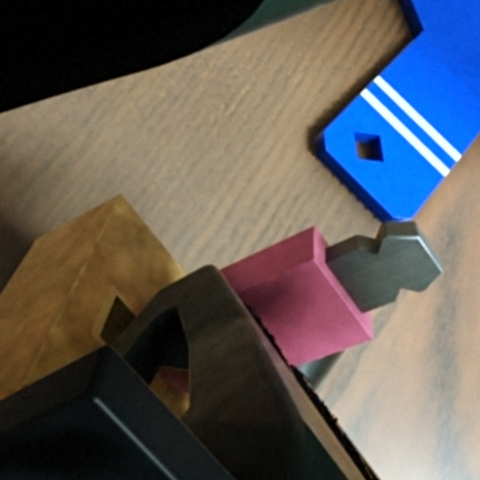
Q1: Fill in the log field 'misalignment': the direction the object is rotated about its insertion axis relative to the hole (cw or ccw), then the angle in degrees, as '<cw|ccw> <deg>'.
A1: cw 3
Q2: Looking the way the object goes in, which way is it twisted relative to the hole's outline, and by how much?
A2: Clockwise, 3°
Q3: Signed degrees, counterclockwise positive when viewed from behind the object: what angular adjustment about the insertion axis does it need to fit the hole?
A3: +3
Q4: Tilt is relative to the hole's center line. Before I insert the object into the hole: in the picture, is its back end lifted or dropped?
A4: Lifted
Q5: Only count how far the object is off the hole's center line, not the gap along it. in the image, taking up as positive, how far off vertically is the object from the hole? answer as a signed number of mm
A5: -2.9 mm
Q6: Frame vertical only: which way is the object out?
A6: Toward the bottom
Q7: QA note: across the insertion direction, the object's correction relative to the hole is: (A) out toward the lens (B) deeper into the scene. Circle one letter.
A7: A
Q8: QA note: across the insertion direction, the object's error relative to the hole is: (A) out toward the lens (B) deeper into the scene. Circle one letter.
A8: B
